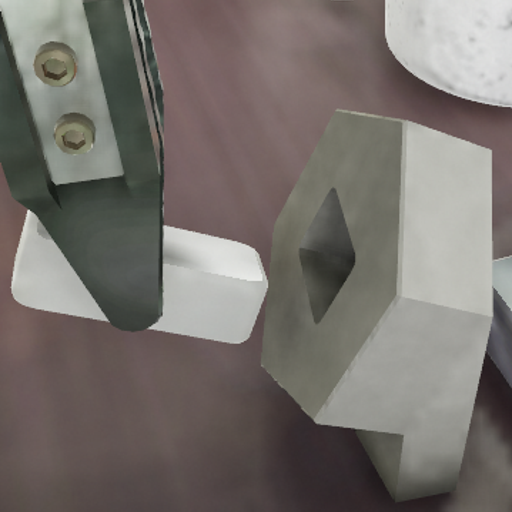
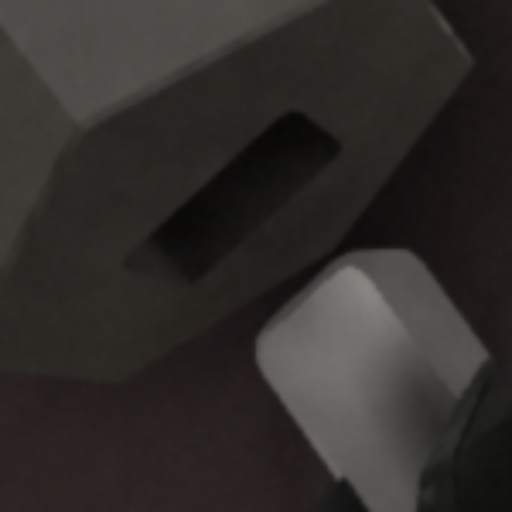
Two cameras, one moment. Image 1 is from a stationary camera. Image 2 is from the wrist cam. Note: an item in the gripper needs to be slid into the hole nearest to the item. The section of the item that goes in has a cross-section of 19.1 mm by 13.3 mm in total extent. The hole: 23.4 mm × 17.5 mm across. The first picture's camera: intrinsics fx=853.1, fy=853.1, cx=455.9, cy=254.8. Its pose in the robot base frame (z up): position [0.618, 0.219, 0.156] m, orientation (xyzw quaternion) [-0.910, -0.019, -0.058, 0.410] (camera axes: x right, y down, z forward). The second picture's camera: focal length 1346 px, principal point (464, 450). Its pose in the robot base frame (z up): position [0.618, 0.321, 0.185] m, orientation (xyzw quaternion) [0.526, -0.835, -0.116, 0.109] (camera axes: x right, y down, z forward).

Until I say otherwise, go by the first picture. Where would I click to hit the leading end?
(255, 295)
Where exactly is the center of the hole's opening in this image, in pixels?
(325, 254)
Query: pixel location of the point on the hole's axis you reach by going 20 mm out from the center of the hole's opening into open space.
(224, 229)
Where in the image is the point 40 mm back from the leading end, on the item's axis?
(31, 250)
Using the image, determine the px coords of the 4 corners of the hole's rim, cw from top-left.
(334, 182), (357, 261), (315, 329), (297, 247)
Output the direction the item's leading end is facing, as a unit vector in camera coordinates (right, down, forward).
[0.86, 0.22, 0.47]
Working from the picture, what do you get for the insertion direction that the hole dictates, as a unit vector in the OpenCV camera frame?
[0.82, 0.22, 0.53]
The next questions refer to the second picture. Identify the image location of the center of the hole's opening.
(236, 204)
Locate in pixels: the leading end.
(323, 287)
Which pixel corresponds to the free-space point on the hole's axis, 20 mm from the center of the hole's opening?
(354, 353)
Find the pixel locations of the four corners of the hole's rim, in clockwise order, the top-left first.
(114, 266), (291, 105), (347, 147), (189, 288)
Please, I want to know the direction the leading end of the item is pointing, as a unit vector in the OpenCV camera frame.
[-0.58, -0.81, 0.08]
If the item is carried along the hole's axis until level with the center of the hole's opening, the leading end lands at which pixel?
(279, 232)
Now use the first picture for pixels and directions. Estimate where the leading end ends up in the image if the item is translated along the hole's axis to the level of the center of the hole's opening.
(294, 303)
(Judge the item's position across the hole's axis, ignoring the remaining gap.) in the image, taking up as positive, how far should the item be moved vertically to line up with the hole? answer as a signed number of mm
+10.6 mm
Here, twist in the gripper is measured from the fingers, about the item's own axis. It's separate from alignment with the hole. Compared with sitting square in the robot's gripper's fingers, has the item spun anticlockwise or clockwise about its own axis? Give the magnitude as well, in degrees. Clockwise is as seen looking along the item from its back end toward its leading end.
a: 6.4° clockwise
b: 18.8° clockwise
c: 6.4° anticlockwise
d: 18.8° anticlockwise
c
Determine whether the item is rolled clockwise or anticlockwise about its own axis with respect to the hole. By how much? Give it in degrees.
Anticlockwise, 13.8°
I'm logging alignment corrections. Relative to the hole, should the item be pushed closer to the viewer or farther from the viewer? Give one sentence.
It should be pushed closer to the viewer.
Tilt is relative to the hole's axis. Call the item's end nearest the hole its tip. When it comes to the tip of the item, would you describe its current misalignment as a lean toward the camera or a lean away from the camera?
Toward
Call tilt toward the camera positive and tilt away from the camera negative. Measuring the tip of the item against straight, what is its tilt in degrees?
+4.3°
